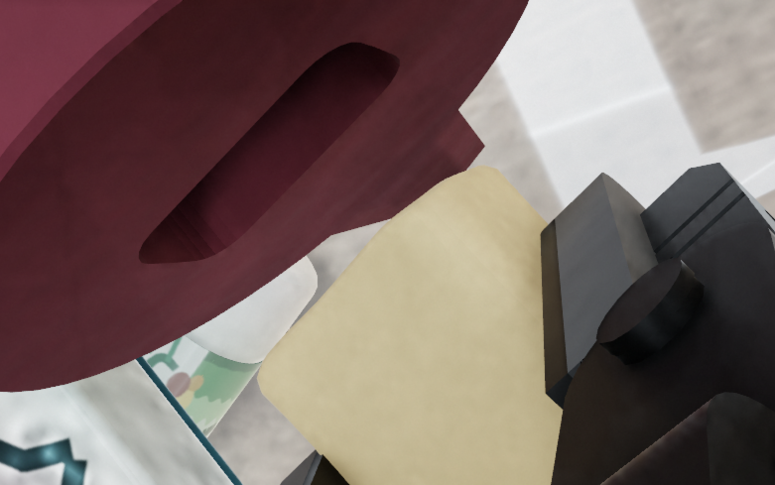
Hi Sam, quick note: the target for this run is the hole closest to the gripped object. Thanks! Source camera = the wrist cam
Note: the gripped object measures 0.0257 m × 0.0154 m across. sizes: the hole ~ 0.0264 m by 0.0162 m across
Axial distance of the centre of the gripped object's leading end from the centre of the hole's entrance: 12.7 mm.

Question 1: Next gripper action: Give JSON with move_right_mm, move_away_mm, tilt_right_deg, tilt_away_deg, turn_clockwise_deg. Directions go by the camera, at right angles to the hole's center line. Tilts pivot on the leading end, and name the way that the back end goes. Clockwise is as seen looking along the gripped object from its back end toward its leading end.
{"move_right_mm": -0.2, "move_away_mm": 1.6, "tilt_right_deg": -2, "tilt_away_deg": -3, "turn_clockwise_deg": 16}
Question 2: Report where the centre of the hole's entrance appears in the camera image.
[272, 159]
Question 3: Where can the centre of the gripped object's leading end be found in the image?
[364, 267]
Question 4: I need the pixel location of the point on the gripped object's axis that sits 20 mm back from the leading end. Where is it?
[529, 448]
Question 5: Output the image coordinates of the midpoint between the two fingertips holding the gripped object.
[528, 438]
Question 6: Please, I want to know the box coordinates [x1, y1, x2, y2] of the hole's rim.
[119, 33, 412, 265]
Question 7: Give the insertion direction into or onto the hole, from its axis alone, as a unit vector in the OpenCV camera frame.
[-0.64, -0.76, 0.14]
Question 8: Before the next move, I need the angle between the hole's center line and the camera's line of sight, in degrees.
70 deg
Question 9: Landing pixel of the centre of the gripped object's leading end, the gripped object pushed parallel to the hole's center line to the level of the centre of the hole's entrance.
[269, 153]
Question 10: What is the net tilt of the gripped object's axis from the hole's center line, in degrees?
4 deg
